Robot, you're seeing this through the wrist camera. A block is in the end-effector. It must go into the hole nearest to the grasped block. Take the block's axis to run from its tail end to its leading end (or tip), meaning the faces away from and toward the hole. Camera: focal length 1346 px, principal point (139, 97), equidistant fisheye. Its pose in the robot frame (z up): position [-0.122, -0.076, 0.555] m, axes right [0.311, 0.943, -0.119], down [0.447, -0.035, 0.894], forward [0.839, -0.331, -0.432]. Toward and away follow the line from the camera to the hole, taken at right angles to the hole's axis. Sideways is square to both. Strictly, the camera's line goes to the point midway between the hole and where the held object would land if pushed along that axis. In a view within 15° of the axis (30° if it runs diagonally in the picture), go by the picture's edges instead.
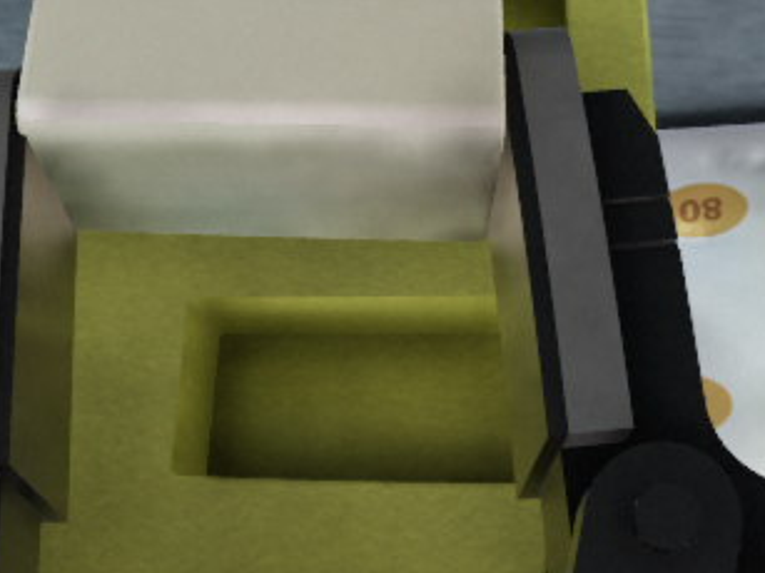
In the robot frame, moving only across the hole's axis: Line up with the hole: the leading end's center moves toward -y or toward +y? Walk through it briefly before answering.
Move to the right ≈ -3.2 mm, along [0.00, 0.85, -0.53]
Move away from the viewer ≈ -15.1 mm, along [0.00, -0.53, -0.85]
y: -3.2 × 0.85 + -15.1 × -0.53 = 5.3 mm
So: +y
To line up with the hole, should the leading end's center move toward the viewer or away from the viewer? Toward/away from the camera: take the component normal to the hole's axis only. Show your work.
Leading end at (280, 170), hole at (371, 387)
Gap along the axis ≈ 30.2 mm
Pushed straight in, it lands at (335, 270)
Its miss has a component of 119.6 px away from the viewer
Scale that way ≈ 7.93 px/mm
Offset = 119.6 / 7.93 = 15.1 mm
So: toward
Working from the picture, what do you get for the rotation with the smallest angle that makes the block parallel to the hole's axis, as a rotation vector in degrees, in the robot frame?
[0, 1, 9]
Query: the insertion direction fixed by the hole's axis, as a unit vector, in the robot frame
[1.00, 0.00, 0.00]
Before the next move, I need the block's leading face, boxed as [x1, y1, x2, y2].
[72, 98, 484, 247]
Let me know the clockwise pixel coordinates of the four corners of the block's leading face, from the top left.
(90, 98), (483, 104), (484, 247), (72, 235)
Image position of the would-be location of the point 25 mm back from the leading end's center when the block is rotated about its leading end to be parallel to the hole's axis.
(215, 51)
